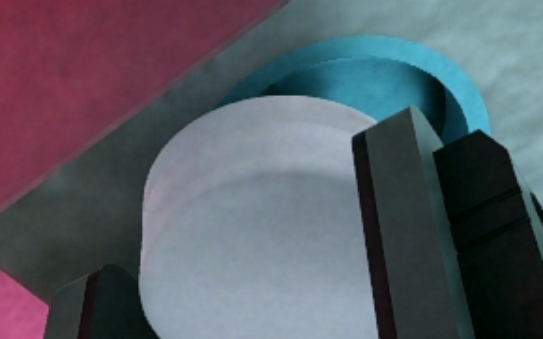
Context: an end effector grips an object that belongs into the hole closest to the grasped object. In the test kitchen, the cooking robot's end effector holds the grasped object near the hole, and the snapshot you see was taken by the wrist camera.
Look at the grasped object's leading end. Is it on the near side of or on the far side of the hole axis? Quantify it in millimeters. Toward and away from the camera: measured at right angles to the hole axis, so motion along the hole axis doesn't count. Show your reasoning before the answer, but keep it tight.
Leading end at (282, 206), hole at (339, 177)
Gap along the axis ≈ 5.8 mm
Pushed straight in, it lands at (271, 177)
Its miss has a component of 25.5 px to the near side
Scale that way ≈ 6.26 px/mm
Offset = 25.5 / 6.26 = 4.1 mm
So: Near side, 4.1 mm

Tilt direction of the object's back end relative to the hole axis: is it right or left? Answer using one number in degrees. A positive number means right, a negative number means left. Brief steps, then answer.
Leading end at (282, 206)
10 mm back along its center line: (285, 267)
If it were straight, that would be at (303, 262)
The difference has a component of 18.2 px left
At about 8.95 px/mm, that's 18.2 / 8.95 = 2.0 mm
Its back end leans asin(2.0 / 10) = 12° that way, so its leading end points right
So: -12

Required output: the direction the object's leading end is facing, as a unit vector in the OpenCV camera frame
[-0.04, -0.73, 0.69]
